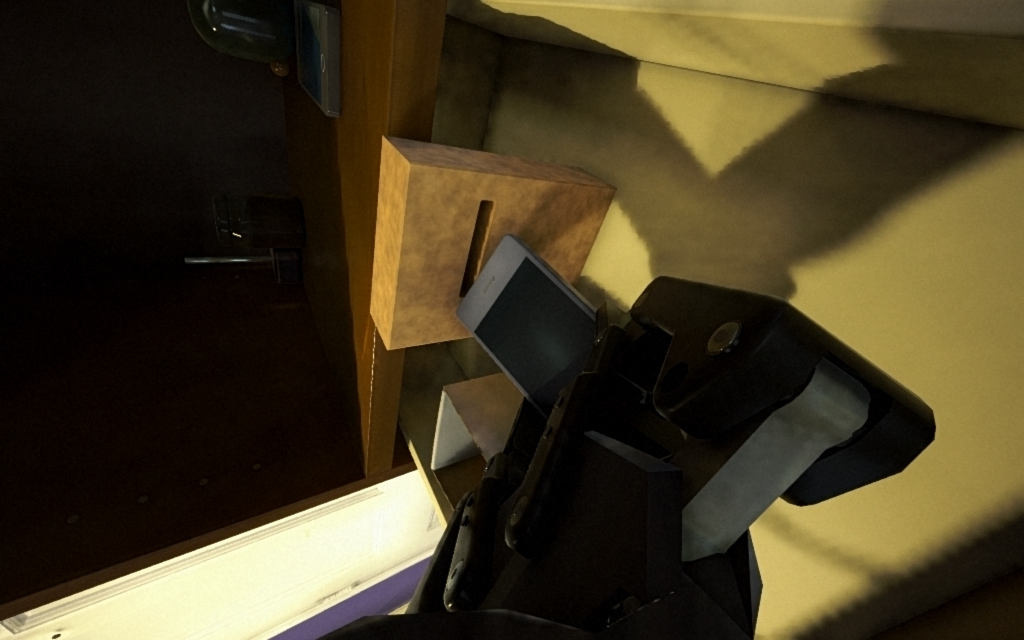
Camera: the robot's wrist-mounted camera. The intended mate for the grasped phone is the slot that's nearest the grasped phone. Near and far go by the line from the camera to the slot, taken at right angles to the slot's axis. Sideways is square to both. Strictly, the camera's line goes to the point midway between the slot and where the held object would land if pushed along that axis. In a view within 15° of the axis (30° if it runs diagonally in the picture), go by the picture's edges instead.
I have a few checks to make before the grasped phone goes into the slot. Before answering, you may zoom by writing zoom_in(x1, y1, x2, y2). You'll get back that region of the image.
zoom_in(370, 100, 690, 420)
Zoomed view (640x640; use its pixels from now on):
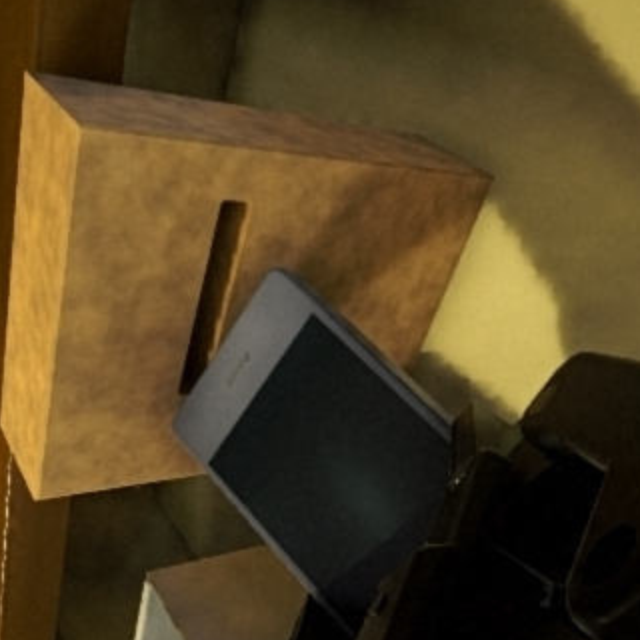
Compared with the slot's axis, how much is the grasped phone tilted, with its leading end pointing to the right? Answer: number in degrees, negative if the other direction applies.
-2
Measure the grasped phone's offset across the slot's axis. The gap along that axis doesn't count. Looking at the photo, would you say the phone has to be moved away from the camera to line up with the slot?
No
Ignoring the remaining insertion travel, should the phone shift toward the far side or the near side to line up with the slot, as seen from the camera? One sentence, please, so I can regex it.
It should shift toward the near side.
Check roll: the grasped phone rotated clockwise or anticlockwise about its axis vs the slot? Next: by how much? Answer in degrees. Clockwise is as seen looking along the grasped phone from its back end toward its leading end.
17 degrees clockwise
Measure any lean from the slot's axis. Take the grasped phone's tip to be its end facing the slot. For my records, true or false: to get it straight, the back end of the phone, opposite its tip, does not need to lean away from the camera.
True
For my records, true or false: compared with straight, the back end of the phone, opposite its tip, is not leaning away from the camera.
False
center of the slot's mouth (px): (212,305)
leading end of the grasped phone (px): (225,348)
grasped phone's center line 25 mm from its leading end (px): (290,415)
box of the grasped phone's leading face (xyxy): [166, 262, 289, 423]
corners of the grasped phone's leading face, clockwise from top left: (271,262), (289,266), (185,422), (166,423)
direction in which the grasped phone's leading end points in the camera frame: [-0.64, -0.68, 0.35]
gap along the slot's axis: 5.5 mm
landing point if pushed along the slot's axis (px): (215,336)
